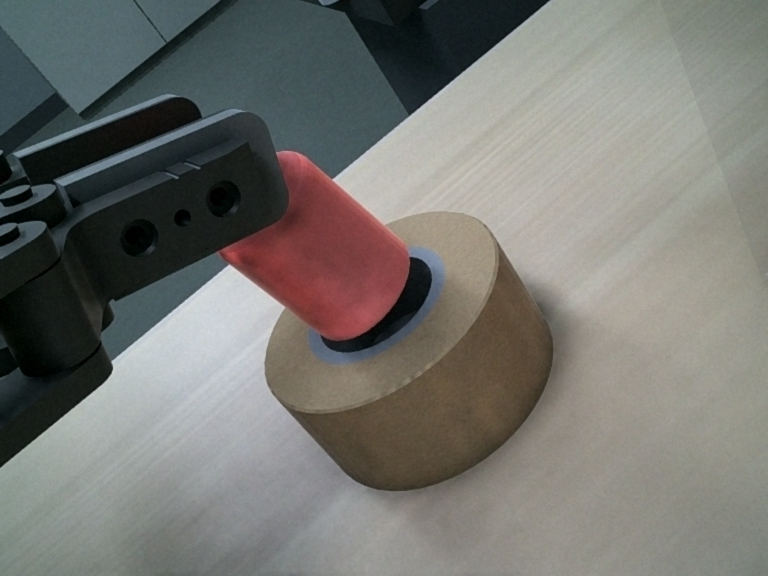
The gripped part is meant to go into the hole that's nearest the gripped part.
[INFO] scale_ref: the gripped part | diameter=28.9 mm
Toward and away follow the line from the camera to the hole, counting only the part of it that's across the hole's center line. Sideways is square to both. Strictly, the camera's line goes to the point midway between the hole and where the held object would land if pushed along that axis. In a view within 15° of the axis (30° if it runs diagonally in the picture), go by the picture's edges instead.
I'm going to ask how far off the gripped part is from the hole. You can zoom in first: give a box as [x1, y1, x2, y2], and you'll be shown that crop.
[190, 170, 490, 470]
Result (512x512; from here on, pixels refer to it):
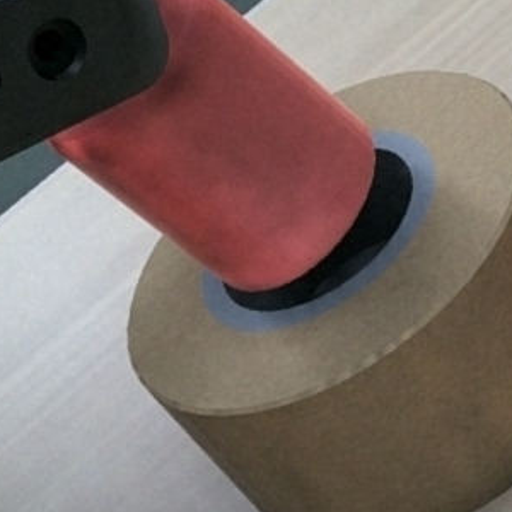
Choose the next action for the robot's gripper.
Tilt the gripped part's back end 11.1° right and 4.2° away from the camera, pivoting on its bottom. Then push it straight in.
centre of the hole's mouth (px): (315, 226)
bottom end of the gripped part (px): (294, 201)
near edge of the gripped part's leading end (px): (334, 252)
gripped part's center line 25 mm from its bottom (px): (168, 99)
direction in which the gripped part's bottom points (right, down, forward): [0.63, 0.52, 0.58]
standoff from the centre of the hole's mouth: 5 mm
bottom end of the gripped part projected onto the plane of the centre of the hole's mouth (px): (315, 228)
